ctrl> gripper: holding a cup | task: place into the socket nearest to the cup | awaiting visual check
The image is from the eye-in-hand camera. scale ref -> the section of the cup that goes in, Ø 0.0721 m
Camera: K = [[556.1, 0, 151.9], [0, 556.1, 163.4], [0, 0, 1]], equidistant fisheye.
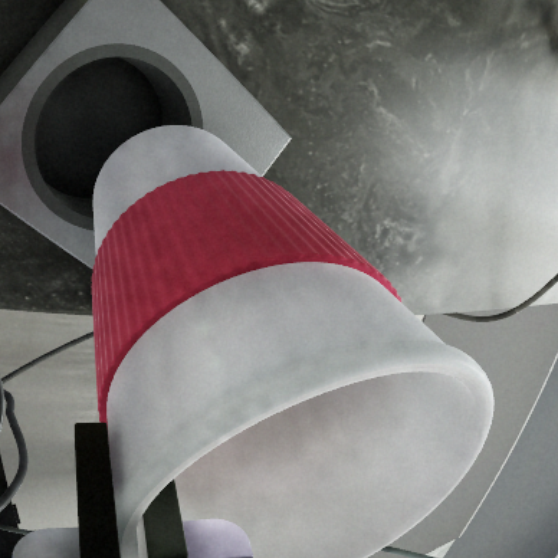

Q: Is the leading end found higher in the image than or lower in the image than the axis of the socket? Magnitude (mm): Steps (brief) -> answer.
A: Leading end at (169, 197), socket at (117, 140)
Gap along the axis ≈ 11.3 mm
Pushed straight in, it lands at (159, 190)
Its miss has a component of 54.3 px down in the image
Scale that way ≈ 2.17 px/mm
Offset = 54.3 / 2.17 = 25.0 mm
=> 25.0 mm lower

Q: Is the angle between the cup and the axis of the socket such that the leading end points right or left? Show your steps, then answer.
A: Leading end at (169, 197)
50 mm back along its center line: (198, 256)
If it were straight, that would be at (224, 235)
The difference has a component of 24.3 px left
At about 2.47 px/mm, that's 24.3 / 2.47 = 9.8 mm
Its tail end leans asin(9.8 / 50) = 11° that way, so its leading end points right
=> Right

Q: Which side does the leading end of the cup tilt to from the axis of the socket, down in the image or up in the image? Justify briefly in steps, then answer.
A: Leading end at (169, 197)
50 mm back along its center line: (198, 256)
If it were straight, that would be at (224, 235)
The difference has a component of 18.3 px down in the image
At about 2.54 px/mm, that's 18.3 / 2.54 = 7.2 mm
Its tail end leans asin(7.2 / 50) = 8° that way, so its leading end points up in the image
=> Up

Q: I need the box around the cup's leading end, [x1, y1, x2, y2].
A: [93, 124, 242, 262]

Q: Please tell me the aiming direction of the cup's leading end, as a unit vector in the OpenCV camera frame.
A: [-0.18, -0.37, 0.91]

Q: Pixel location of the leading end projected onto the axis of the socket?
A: (125, 145)
